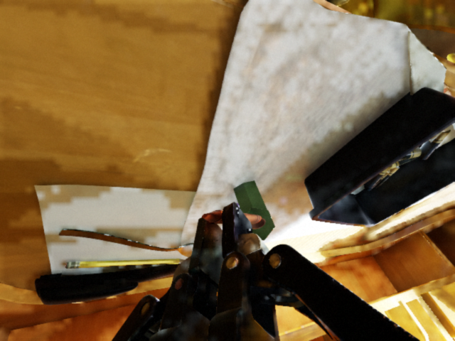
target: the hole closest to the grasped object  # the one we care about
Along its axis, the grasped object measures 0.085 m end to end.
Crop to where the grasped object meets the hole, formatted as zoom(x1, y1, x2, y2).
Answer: zoom(200, 180, 300, 280)
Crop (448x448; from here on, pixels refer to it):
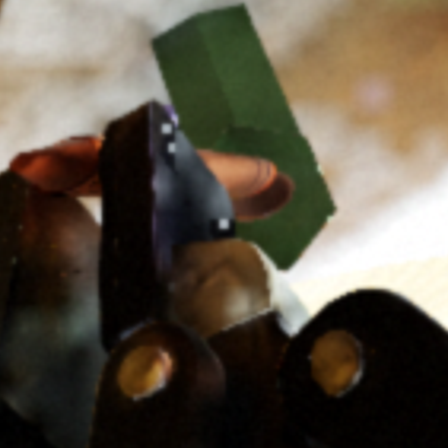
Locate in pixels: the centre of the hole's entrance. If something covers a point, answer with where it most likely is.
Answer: (258, 196)
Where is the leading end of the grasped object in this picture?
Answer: (249, 178)
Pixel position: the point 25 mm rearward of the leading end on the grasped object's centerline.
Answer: (202, 175)
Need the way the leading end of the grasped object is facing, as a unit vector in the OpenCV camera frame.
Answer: [0.43, 0.22, 0.87]
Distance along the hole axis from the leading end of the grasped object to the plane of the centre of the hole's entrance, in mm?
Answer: Hard to tell when looking along the axis: roughly 0 to 14 mm. A side view would help.
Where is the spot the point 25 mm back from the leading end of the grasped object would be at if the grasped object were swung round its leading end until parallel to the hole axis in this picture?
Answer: (241, 177)
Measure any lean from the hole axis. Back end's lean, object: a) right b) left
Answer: b
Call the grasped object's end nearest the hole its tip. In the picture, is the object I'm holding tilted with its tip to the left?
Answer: No
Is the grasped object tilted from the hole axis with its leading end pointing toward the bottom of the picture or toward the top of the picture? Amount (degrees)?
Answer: 1° down
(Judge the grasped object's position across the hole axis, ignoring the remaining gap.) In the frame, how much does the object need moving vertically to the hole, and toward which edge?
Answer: 3 mm, toward the bottom edge
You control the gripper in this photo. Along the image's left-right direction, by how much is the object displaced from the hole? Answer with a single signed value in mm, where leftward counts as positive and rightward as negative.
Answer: +2 mm
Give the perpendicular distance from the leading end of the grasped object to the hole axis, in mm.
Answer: 4
